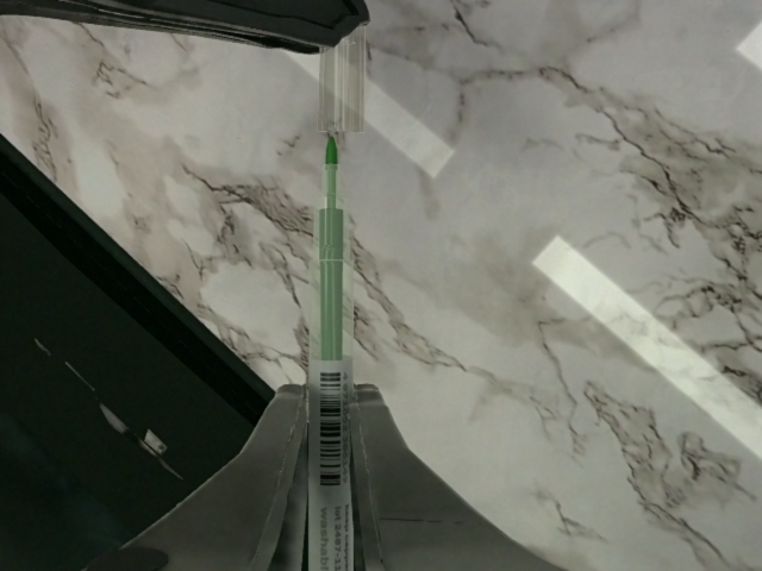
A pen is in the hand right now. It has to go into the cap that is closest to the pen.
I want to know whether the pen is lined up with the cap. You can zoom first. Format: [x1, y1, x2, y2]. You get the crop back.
[270, 90, 400, 220]
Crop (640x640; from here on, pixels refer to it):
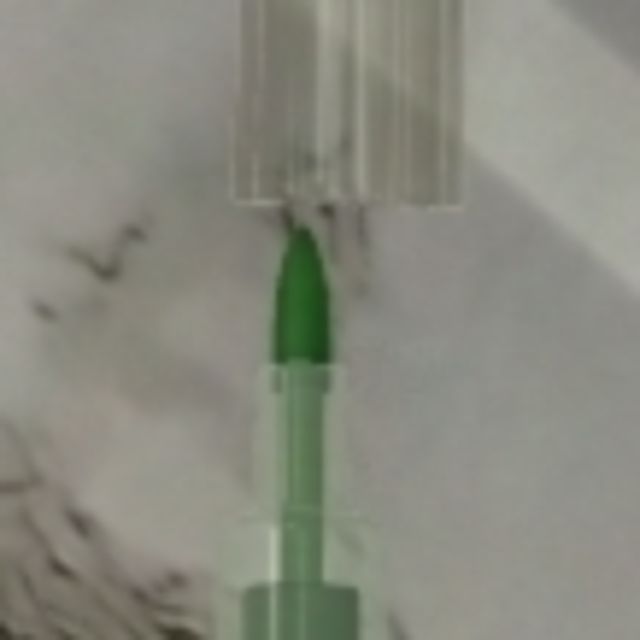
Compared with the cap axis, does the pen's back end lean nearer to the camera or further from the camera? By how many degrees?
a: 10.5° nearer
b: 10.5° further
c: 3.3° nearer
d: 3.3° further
a
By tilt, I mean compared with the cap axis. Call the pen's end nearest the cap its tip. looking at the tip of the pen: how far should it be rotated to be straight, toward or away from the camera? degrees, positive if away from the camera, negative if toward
-10.5°
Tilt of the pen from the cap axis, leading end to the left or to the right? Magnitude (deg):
0.8° left
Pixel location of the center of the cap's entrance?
(348, 203)
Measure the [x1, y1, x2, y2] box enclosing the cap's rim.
[254, 200, 442, 206]
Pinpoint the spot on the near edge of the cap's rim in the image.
(349, 202)
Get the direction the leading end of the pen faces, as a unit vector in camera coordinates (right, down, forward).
[0.00, -1.00, -0.03]
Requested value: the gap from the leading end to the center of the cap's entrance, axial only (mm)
1
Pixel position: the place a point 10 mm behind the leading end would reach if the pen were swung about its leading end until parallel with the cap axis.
(299, 454)
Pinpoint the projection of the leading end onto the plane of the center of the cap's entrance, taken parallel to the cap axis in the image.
(302, 201)
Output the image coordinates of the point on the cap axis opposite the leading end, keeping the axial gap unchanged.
(348, 226)
